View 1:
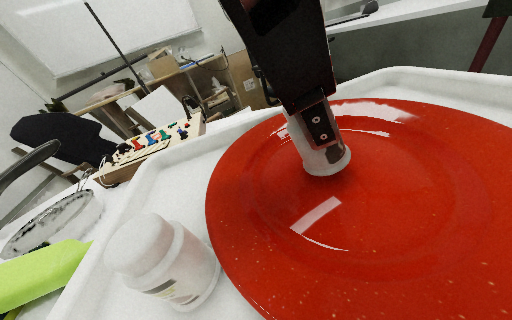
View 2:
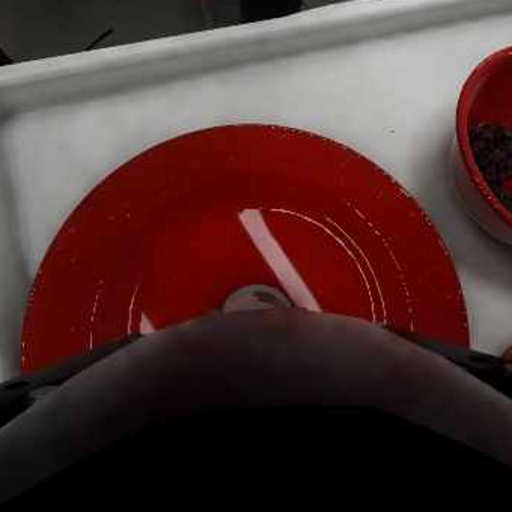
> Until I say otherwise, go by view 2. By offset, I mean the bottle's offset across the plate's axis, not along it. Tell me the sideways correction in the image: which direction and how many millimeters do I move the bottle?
Right, 2.0 mm

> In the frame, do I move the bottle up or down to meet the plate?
up

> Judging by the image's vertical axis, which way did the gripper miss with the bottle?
Down

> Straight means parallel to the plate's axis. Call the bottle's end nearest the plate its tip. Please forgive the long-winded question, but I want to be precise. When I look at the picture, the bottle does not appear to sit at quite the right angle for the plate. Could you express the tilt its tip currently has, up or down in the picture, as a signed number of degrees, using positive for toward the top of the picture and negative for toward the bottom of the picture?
+16°

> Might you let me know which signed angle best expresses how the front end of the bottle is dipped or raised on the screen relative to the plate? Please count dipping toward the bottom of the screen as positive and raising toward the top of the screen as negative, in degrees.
-16°
